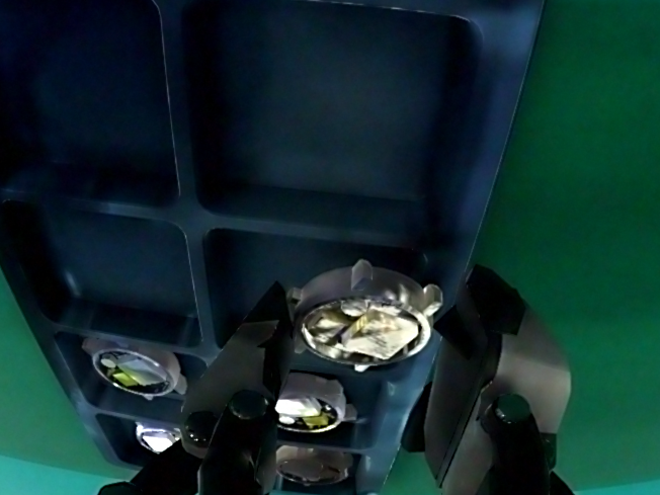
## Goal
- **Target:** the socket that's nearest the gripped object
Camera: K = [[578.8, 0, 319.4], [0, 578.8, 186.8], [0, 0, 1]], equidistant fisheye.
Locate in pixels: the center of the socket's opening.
(310, 310)

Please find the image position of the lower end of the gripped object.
(363, 303)

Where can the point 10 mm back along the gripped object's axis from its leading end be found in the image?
(362, 334)

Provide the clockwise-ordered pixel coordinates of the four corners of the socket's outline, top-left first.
(201, 226), (431, 251), (396, 373), (217, 352)

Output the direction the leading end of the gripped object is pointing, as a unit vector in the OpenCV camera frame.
[0.08, -0.70, 0.71]

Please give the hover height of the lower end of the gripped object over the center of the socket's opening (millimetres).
9.8 mm

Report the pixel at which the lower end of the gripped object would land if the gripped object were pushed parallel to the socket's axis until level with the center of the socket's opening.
(365, 277)

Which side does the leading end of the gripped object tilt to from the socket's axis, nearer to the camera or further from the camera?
nearer

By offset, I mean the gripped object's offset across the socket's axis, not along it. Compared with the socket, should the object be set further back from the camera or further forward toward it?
Further back

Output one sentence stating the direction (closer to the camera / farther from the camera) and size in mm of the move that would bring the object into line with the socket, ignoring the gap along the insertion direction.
Move it 17.8 mm farther from the camera.

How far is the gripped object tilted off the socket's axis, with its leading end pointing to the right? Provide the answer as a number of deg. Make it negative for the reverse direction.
-1
